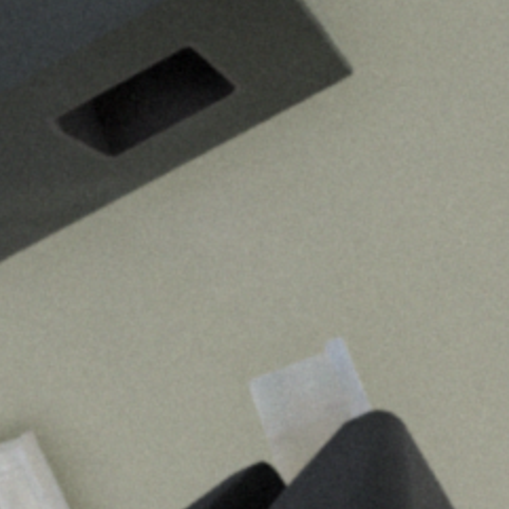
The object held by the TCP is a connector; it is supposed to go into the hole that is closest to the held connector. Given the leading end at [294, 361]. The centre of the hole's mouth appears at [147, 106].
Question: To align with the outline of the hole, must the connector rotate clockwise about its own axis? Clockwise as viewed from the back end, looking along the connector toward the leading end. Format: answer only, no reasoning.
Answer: no
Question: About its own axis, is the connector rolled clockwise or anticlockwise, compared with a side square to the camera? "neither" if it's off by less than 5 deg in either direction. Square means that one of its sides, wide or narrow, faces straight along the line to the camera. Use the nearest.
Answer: neither
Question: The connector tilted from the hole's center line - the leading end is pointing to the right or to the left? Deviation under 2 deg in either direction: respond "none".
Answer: none
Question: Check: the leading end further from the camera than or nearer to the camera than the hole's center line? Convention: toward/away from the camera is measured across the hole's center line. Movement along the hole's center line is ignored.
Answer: further
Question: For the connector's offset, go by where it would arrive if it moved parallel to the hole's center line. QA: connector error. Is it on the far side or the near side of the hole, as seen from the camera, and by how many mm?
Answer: Far side, 3.9 mm
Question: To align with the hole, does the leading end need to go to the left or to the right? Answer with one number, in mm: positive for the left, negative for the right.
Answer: 3.3
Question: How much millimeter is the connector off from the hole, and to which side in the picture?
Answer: 3.3 mm to the right
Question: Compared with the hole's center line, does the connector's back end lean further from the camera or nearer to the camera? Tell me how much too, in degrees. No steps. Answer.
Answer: nearer, 2 deg
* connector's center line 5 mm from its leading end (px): [317, 421]
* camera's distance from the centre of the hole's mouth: 7.9 cm
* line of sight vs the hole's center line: 61 deg
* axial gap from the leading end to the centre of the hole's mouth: 22.8 mm
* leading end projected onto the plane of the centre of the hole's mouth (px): [194, 113]
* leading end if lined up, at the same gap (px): [248, 367]
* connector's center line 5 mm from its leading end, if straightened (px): [318, 421]
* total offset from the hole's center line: 5.1 mm
